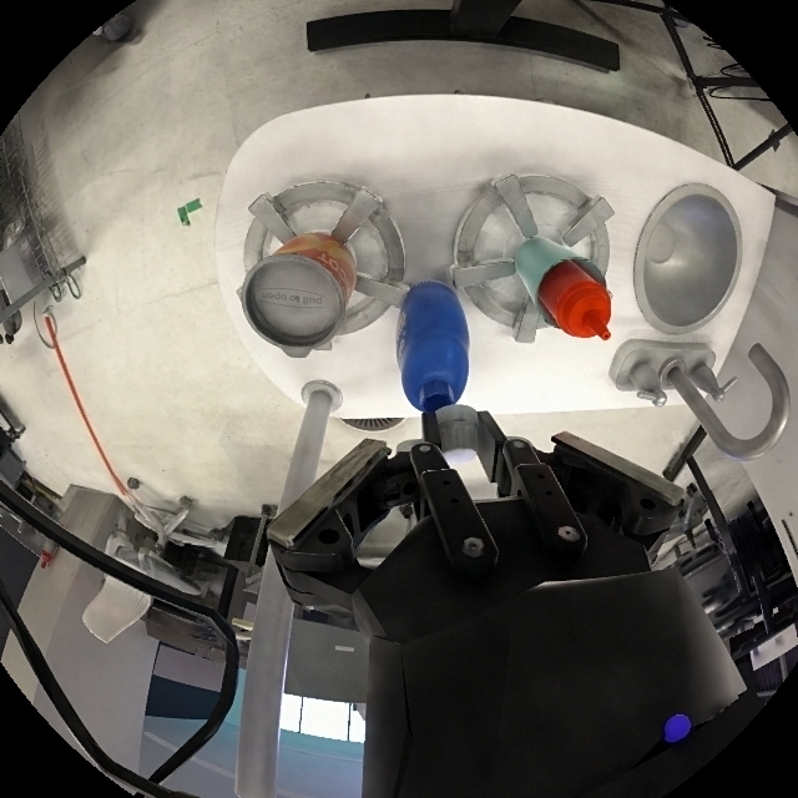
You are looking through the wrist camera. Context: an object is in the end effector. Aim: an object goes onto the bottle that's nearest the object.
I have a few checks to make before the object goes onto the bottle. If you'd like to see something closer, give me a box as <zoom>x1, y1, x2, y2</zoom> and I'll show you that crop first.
<zoom>390, 360, 530, 500</zoom>
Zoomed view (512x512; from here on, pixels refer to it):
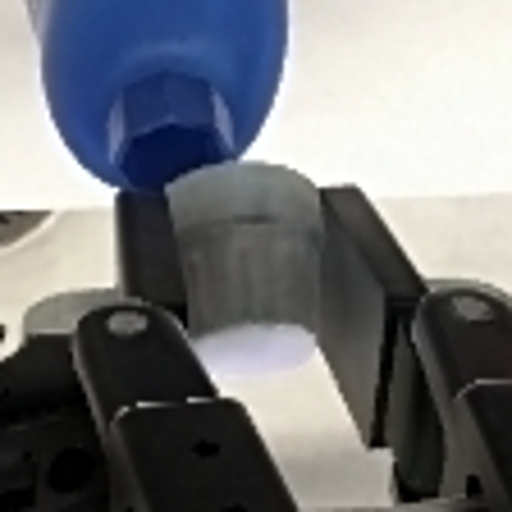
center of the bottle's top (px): (172, 163)
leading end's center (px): (236, 205)
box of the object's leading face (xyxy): [151, 158, 320, 246]
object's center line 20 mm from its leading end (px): (249, 330)
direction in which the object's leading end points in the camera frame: [-0.01, -0.83, 0.56]
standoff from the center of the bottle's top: 13.9 mm
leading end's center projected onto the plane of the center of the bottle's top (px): (227, 141)
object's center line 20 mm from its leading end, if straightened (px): (249, 310)

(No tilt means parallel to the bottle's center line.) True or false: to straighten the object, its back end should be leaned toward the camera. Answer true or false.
true

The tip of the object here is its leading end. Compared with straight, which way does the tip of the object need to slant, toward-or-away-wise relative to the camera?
Away from the camera

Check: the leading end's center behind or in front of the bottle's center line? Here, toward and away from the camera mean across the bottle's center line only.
in front

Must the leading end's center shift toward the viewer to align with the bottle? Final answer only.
no
